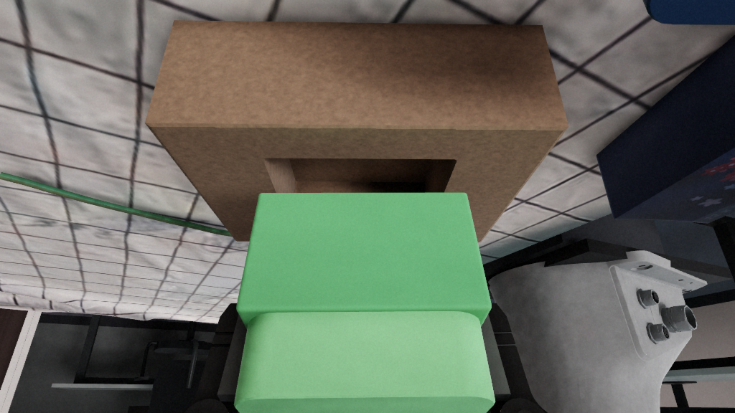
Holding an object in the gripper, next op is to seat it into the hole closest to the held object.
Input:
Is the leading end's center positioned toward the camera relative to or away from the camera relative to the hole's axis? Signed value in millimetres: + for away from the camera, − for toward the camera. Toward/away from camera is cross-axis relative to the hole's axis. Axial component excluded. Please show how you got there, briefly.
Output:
Leading end at (362, 249), hole at (360, 201)
Gap along the axis ≈ 26.3 mm
Pushed straight in, it lands at (363, 184)
Its miss has a component of 16.9 px toward the camera
Scale that way ≈ 1.14 px/mm
Offset = 16.9 / 1.14 = 14.8 mm
Final answer: -14.8
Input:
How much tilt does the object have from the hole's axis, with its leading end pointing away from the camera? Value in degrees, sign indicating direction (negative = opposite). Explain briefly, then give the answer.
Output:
If it were straight, the object would be seen about 71° from end-on
It's seen about 57° from end-on
Its tail end leans 71 - 57 = 14° toward the camera, so its leading end points away from the camera
Final answer: 14
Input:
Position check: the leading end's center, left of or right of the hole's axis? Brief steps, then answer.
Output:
Leading end at (362, 249), hole at (360, 201)
Gap along the axis ≈ 26.3 mm
Pushed straight in, it lands at (363, 184)
Its miss has a component of 3.0 px right
Scale that way ≈ 2.5 px/mm
Offset = 3.0 / 2.5 = 1.2 mm
Final answer: right
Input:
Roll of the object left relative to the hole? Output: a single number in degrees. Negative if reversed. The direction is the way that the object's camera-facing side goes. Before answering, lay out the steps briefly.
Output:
Across its leading end, its midline runs from (275, 249) to (449, 249)
Matched to the hole, that would run from (275, 249) to (449, 249)
So it's rolled about 0°
Final answer: 0
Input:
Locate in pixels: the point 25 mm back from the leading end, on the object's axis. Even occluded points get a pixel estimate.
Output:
(363, 315)
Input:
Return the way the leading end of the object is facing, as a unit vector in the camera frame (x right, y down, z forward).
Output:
[-0.01, -0.77, 0.63]
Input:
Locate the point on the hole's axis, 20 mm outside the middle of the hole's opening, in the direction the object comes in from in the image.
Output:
(359, 246)
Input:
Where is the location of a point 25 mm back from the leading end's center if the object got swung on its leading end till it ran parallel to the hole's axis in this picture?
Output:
(362, 321)
